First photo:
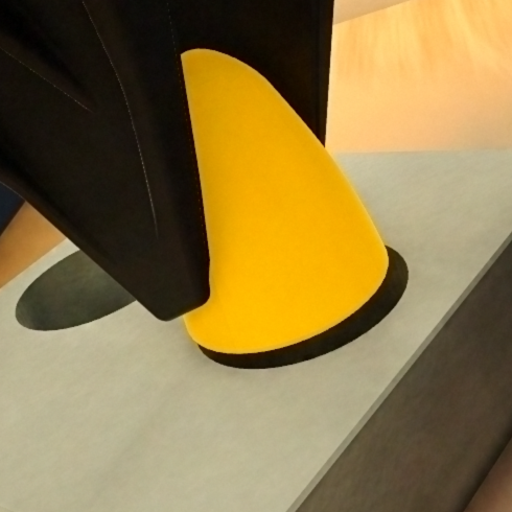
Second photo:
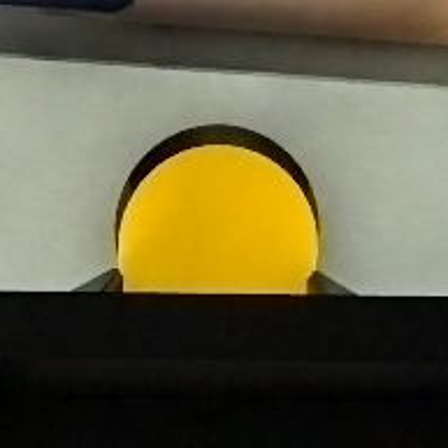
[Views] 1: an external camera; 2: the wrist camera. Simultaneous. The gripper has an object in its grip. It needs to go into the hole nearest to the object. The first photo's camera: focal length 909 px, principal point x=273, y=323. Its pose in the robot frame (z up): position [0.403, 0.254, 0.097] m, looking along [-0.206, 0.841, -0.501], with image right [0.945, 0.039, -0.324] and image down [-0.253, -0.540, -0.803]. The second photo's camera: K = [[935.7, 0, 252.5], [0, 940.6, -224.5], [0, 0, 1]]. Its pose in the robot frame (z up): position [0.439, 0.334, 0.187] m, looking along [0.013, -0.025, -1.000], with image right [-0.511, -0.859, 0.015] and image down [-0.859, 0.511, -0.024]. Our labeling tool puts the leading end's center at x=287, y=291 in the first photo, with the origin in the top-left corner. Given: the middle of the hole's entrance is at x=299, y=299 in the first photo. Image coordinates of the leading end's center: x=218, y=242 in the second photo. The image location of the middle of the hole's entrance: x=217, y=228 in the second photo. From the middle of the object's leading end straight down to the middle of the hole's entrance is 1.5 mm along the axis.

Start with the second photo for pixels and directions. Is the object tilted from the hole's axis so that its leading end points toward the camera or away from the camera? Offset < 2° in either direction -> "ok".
ok
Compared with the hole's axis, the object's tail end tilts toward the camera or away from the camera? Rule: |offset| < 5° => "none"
none
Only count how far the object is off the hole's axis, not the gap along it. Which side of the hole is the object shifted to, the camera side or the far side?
The far side, 1.6 mm.
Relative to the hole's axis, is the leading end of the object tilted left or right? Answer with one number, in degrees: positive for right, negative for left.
0
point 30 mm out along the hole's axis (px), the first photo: x=231, y=120
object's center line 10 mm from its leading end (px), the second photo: x=216, y=274
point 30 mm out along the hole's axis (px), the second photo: x=212, y=329
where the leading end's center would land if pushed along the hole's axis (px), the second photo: x=218, y=238
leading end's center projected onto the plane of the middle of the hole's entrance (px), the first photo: x=290, y=299
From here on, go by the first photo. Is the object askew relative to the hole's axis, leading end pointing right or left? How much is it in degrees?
right, 1°
